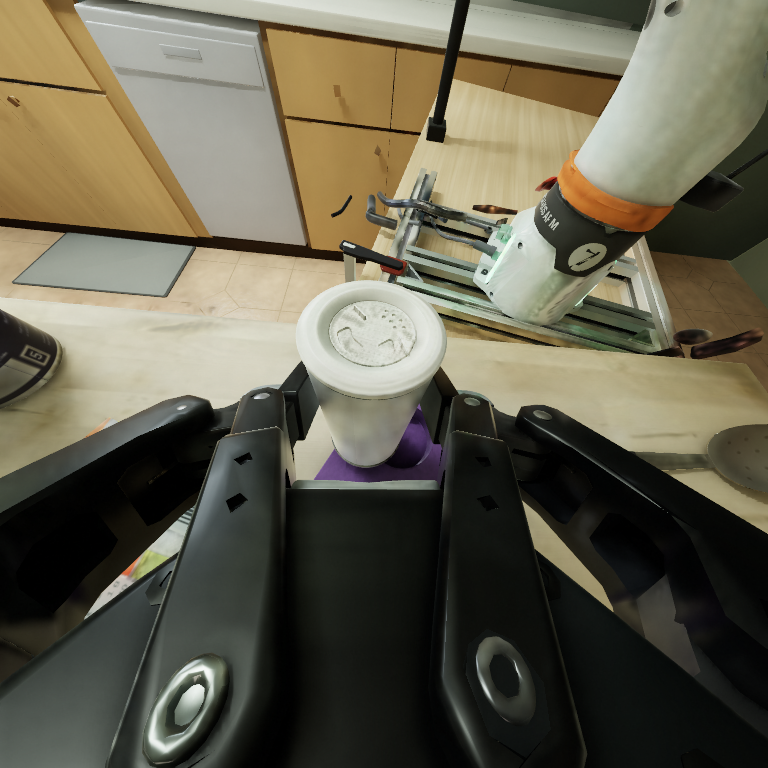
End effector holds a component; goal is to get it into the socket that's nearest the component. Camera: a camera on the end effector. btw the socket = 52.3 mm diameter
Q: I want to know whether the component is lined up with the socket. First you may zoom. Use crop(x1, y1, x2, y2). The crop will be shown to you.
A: crop(230, 310, 450, 530)
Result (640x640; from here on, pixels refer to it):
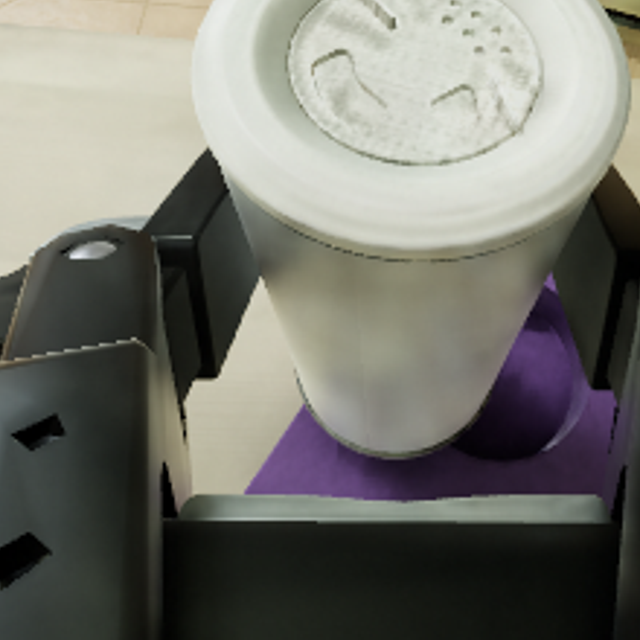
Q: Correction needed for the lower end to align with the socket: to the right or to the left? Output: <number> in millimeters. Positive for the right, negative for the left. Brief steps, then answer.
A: Lower end at (397, 353), socket at (498, 359)
Gap along the axis ≈ 9.9 mm
Pushed straight in, it lands at (396, 362)
Its miss has a component of 101.4 px to the left
Scale that way ≈ 3.68 px/mm
Offset = 101.4 / 3.68 = 27.6 mm
Answer: 27.6
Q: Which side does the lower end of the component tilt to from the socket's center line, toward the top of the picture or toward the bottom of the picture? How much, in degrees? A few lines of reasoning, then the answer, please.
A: Lower end at (397, 353)
50 mm back along its center line: (403, 271)
If it were straight, that would be at (404, 291)
The difference has a component of 20.4 px toward the top of the picture
At about 5.0 px/mm, that's 20.4 / 5.0 = 4.1 mm
Its back end leans asin(4.1 / 50) = 5° that way, so its lower end points toward the bottom of the picture
Answer: Down, 5°
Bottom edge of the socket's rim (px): (501, 461)
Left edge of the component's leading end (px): (295, 351)
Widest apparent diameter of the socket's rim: 195 px
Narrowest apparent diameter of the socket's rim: 185 px
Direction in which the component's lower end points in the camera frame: [-0.09, 0.50, 0.86]
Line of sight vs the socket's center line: 16°
